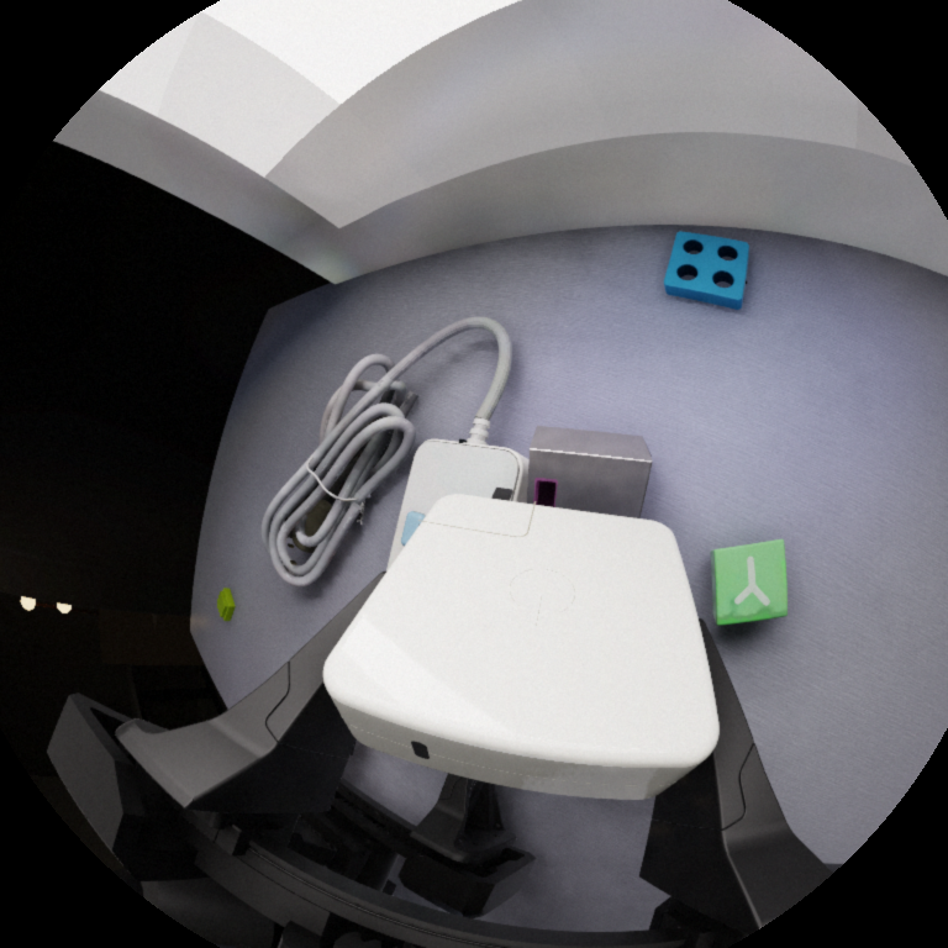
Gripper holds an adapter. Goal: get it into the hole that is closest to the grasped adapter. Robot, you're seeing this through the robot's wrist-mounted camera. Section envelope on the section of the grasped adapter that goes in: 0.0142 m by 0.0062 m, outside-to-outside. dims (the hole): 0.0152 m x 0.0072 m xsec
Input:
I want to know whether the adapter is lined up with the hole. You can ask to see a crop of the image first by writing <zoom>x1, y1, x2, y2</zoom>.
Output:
<zoom>430, 400, 620, 590</zoom>
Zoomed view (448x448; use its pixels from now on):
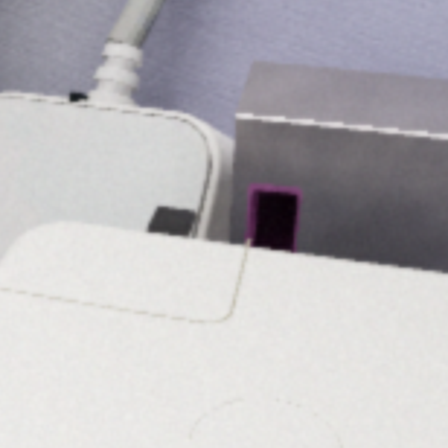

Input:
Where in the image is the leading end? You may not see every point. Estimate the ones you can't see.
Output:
(174, 247)

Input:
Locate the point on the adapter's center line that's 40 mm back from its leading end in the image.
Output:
(107, 417)

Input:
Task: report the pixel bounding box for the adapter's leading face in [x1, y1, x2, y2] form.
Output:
[153, 203, 197, 288]

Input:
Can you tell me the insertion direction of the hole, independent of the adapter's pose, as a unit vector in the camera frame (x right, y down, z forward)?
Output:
[0.26, -0.44, 0.86]

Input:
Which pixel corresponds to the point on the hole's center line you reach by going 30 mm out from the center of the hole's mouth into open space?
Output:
(247, 351)

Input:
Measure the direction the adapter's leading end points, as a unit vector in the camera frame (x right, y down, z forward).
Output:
[0.26, -0.43, 0.87]

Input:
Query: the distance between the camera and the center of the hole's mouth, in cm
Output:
13.8 cm

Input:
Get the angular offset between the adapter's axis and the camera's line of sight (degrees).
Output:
32 degrees

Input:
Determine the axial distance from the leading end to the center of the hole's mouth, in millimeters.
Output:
6.4 mm

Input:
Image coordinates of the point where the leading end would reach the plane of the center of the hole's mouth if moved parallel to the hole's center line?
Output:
(182, 226)

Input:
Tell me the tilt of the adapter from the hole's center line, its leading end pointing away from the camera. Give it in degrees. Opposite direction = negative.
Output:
1

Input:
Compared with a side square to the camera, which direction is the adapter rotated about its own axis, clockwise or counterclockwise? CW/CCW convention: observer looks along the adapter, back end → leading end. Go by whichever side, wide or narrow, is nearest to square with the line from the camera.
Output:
Counterclockwise

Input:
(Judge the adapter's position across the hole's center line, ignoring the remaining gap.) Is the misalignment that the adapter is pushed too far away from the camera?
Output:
Yes

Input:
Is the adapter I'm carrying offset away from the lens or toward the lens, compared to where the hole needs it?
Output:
It's offset away from the lens.
